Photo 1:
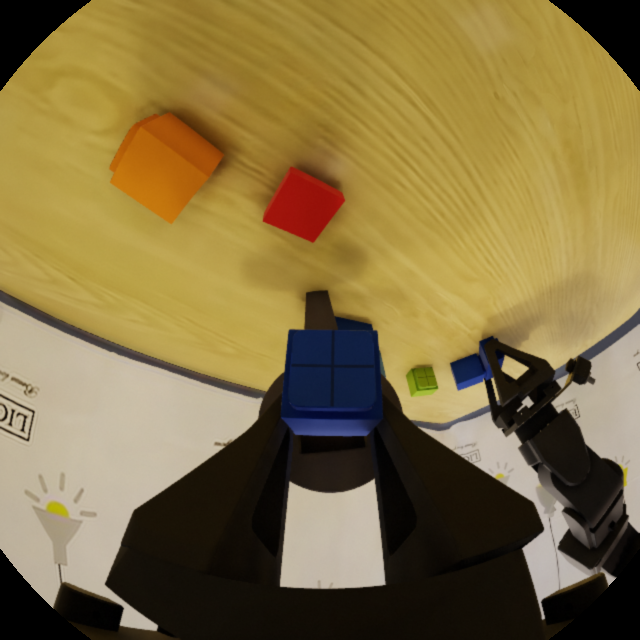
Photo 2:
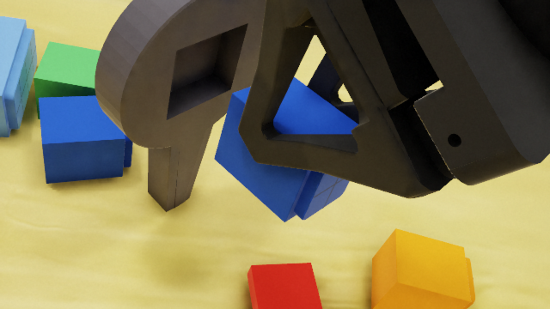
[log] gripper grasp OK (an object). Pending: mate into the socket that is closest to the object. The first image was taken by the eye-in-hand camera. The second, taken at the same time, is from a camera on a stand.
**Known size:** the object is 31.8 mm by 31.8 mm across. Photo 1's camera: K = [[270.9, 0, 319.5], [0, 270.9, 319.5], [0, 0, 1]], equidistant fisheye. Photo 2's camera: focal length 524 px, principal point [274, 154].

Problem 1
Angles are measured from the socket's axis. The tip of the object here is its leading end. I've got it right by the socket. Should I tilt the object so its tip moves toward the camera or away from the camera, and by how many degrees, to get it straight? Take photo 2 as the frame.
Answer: Tip toward the camera, 4°
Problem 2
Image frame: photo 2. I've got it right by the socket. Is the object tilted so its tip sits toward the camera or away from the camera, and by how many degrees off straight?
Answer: Tip away from the camera, 4°
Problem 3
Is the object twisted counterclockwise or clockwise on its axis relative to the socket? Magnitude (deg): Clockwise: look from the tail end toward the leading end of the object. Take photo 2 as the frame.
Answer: Clockwise, 7°
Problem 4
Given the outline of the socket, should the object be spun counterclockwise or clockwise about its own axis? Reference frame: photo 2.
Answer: Counterclockwise
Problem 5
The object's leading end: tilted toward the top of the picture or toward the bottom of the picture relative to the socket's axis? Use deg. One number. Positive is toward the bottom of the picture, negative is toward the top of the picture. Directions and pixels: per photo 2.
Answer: 3
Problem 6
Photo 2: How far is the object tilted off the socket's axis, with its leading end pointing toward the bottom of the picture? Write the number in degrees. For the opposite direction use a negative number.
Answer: 3
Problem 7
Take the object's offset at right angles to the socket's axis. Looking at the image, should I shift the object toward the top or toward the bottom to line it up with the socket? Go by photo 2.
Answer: Shift it toward the top of the image.
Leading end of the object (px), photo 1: [331, 401]
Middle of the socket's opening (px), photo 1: [330, 418]
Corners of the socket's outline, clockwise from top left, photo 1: [295, 391], [358, 385], [368, 446], [299, 454]
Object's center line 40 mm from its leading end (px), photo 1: [332, 369]
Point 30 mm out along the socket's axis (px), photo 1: [328, 400]
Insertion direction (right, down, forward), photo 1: [0.06, 0.60, 0.80]
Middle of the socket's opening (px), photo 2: [206, 72]
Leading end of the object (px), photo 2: [251, 115]
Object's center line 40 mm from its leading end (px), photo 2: [328, 178]
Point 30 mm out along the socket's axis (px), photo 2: [257, 117]
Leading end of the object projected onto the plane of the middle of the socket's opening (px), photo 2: [204, 72]
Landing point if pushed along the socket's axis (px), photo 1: [332, 418]
